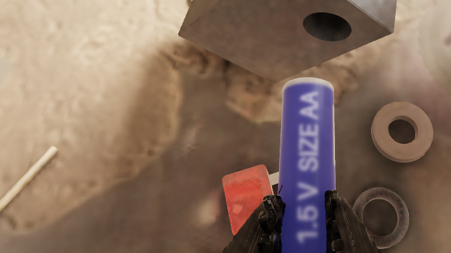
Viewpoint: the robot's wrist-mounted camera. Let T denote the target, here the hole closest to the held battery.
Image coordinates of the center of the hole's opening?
(327, 27)
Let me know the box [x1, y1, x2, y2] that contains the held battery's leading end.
[285, 72, 331, 92]
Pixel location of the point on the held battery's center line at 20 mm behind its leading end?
(307, 148)
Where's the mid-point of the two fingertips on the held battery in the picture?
(304, 215)
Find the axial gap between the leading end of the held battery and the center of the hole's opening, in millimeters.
19.5
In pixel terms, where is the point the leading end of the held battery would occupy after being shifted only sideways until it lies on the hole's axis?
(316, 81)
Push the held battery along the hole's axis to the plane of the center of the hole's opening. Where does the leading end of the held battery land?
(319, 29)
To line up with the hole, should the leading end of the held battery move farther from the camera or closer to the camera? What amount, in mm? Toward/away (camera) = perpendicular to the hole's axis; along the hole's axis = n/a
2.1 mm closer
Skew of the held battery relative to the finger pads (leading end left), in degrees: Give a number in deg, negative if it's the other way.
0
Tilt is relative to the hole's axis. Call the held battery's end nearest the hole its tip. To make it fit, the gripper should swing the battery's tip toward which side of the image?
Right
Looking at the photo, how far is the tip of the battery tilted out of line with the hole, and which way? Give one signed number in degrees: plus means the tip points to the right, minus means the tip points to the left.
-10°
